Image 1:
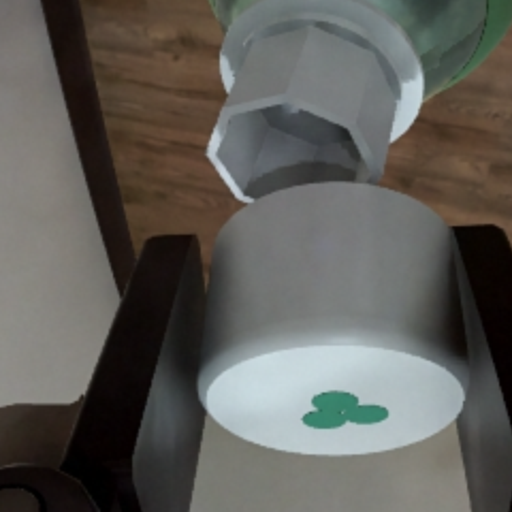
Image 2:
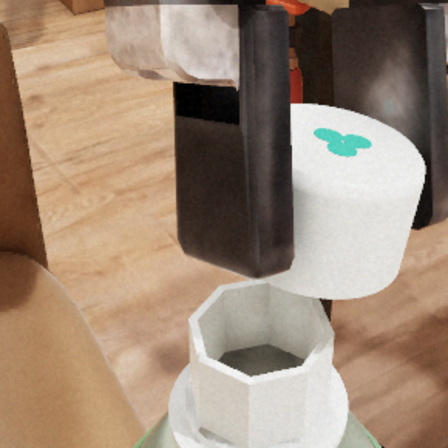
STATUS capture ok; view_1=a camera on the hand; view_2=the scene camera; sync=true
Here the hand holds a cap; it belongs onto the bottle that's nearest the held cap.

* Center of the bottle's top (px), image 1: [292, 165]
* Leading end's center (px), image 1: [334, 266]
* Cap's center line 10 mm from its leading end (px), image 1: [335, 337]
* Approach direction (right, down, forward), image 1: [0.26, -0.72, 0.64]
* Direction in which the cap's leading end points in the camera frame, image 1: [0.04, -0.73, 0.68]
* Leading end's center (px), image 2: [311, 242]
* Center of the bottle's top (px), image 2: [261, 325]
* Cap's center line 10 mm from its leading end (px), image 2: [324, 190]
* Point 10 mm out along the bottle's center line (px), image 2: [262, 280]
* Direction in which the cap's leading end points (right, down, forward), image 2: [-0.21, 0.92, 0.34]
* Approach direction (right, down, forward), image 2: [-0.05, 0.88, 0.47]
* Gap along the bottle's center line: 1.4 cm
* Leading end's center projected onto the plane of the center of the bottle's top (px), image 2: [308, 307]
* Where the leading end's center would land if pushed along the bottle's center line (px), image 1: [356, 182]

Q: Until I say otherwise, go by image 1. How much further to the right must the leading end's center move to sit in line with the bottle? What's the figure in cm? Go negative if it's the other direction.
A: -0.9

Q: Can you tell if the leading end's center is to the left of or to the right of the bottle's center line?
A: Right

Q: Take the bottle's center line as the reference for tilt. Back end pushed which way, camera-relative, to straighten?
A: Away from the camera.

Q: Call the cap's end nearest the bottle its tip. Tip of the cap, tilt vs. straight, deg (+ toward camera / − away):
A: -3°

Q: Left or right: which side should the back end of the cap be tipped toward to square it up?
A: Left

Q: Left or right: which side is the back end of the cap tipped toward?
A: Right
